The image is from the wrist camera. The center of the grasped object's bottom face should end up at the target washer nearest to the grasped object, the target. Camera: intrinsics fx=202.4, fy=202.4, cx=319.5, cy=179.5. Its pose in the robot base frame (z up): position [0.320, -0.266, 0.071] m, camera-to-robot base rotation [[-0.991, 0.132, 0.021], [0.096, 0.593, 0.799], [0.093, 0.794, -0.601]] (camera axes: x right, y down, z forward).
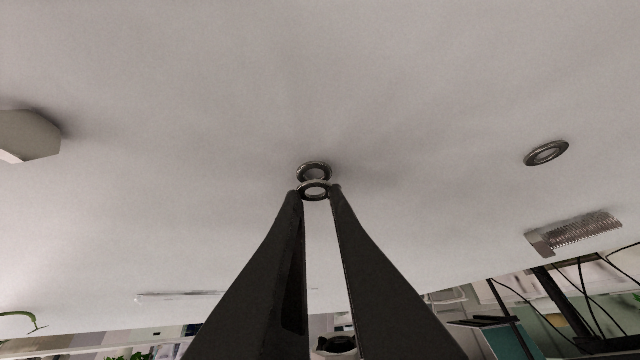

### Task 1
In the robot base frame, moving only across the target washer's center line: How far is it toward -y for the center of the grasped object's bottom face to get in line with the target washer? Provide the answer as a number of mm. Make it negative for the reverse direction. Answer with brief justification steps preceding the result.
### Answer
Move to the right ≈ 0.5 mm, along [-1.00, 0.06, 0.00]
Move away from the viewer ≈ -2.1 mm, along [0.06, 1.00, 0.00]
y: 0.5 × 0.06 + -2.1 × 1.0 = -2.1 mm
So: +2.1
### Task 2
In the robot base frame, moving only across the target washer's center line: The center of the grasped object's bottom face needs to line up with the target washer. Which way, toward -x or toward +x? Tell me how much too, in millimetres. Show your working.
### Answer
Move to the right ≈ 0.5 mm, along [-1.00, 0.06, 0.00]
Move away from the viewer ≈ -2.1 mm, along [0.06, 1.00, 0.00]
x: 0.5 × -1.0 + -2.1 × 0.06 = -0.6 mm
So: -x, 0.6 mm
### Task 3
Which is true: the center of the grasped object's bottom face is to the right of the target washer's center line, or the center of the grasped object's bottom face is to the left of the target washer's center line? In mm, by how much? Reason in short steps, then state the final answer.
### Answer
Leading end at (314, 189), target washer at (314, 175)
Gap along the axis ≈ 7.8 mm
Pushed straight on, it lands at (313, 177)
Its miss has a component of 0.9 px to the left
Scale that way ≈ 1.84 px/mm
Offset = 0.9 / 1.84 = 0.5 mm
So: left, 0.5 mm
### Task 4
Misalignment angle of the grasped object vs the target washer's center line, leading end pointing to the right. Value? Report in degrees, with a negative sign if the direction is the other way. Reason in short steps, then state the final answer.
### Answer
Leading end at (314, 189)
10 mm back along its center line: (316, 206)
If it were straight, that would be at (316, 206)
The difference has a component of 0.1 px to the left
At about 2.01 px/mm, that's 0.1 / 2.01 = 0.0 mm
Its tail end leans asin(0.0 / 10) = 0° that way
So: 0
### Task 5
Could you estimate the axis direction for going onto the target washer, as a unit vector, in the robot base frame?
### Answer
[0.00, 0.00, -1.00]
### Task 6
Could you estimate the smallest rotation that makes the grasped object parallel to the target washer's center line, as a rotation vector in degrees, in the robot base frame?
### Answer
[3, -1, 0]
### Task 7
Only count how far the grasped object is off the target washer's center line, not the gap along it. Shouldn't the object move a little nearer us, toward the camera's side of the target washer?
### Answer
Yes
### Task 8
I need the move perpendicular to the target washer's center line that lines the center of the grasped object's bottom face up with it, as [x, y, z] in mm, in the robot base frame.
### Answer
[-0.6, -2.1, 0.0]
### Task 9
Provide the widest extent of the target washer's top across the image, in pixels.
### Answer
36 px
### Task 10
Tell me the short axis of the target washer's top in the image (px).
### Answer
22 px
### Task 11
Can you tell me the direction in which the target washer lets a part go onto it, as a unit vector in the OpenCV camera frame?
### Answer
[-0.09, -0.79, 0.60]
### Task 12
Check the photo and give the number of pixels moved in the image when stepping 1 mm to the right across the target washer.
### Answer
1.9
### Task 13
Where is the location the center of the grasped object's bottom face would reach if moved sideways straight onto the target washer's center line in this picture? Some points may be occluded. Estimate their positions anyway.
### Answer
(315, 187)
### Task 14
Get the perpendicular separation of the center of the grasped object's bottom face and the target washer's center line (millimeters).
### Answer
2.2 mm
